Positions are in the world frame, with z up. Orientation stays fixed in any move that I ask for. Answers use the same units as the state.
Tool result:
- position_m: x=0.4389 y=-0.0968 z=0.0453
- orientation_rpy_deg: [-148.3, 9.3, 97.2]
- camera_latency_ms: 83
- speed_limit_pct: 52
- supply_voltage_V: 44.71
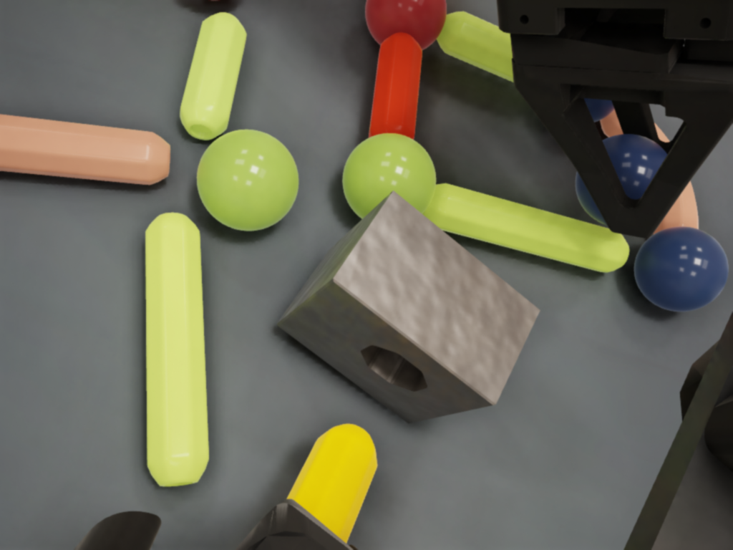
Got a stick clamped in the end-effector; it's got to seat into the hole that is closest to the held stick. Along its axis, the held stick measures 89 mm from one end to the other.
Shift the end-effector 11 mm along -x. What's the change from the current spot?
x=-0.0110 y=0.0000 z=0.0000

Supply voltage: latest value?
44.71 V
